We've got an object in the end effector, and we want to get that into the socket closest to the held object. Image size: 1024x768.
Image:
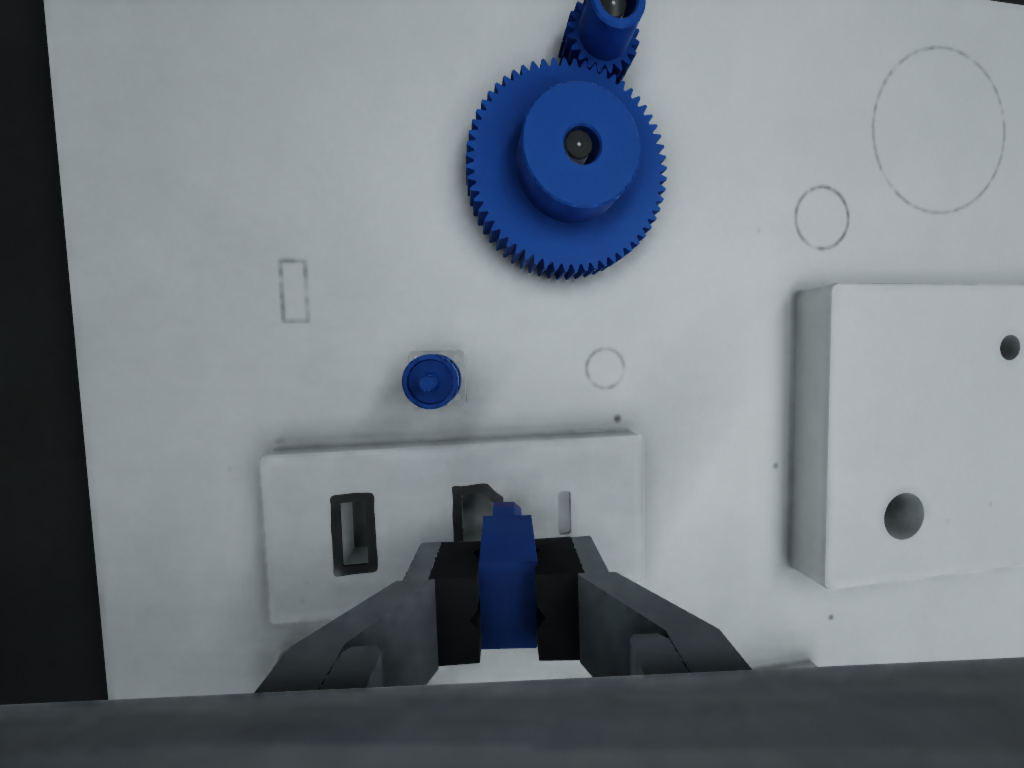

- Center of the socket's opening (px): [478, 522]
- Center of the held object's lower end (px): [507, 528]
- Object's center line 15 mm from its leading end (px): [507, 565]
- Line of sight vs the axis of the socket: 25°
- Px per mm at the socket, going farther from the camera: 3.1
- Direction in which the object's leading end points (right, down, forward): [-0.02, -0.19, 0.98]
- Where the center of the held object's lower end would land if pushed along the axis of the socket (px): [503, 514]
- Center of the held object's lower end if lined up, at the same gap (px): [479, 536]

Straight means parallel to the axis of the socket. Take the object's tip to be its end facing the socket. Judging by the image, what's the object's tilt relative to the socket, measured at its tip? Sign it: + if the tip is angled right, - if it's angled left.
7°

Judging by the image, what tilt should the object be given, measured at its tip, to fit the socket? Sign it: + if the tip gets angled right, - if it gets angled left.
-7°

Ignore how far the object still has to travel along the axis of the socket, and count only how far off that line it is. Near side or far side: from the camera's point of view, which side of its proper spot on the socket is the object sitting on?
Near side

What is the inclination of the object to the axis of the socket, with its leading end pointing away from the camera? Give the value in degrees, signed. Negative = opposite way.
-7
